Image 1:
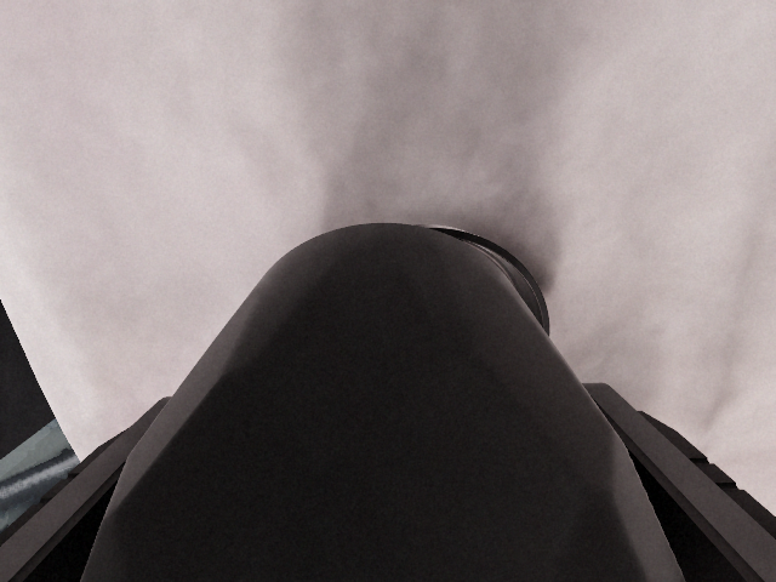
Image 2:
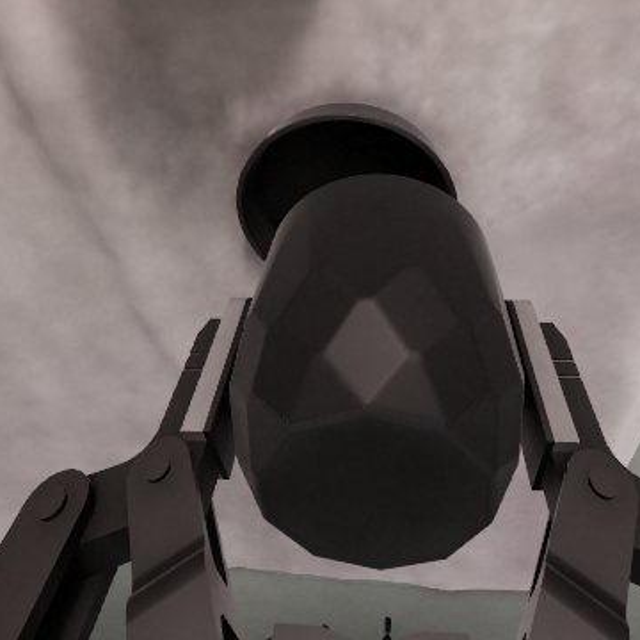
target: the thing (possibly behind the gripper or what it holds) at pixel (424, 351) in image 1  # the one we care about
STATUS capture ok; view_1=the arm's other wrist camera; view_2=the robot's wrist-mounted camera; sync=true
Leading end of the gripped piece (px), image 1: [385, 360]
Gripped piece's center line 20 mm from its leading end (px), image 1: [383, 423]
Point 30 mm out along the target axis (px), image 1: [437, 419]
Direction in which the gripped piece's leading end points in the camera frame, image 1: [0.01, -0.47, 0.88]
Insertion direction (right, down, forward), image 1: [0.00, -0.38, 0.93]
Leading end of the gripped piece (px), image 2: [379, 272]
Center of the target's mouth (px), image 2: [345, 215]
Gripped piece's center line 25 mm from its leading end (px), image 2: [377, 330]
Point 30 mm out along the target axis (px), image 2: [337, 275]
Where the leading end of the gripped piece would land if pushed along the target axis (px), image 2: [380, 236]
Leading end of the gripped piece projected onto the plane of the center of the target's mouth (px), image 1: [385, 327]

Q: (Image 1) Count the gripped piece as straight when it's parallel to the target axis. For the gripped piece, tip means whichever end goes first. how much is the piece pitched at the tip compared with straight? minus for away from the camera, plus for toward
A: +6°

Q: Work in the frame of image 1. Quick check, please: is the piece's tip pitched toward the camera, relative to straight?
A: Yes

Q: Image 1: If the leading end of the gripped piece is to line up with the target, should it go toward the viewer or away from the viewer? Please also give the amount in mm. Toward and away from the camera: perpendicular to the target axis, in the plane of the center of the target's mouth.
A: 10.4 mm away

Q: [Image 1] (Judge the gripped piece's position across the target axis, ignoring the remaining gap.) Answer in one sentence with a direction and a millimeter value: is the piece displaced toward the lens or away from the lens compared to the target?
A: It is displaced 10.4 mm toward the lens.

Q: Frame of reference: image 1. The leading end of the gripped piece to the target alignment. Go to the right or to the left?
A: Right

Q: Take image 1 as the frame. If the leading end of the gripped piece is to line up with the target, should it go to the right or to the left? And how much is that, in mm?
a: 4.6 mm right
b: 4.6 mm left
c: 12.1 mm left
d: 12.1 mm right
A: d

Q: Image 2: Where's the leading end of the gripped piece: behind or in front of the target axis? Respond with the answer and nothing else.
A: Behind

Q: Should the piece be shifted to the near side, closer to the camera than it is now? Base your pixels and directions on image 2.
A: Yes

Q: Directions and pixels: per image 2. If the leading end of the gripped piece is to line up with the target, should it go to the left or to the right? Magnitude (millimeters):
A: 13.6 mm left

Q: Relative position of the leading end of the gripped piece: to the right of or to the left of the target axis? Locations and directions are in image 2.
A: Right
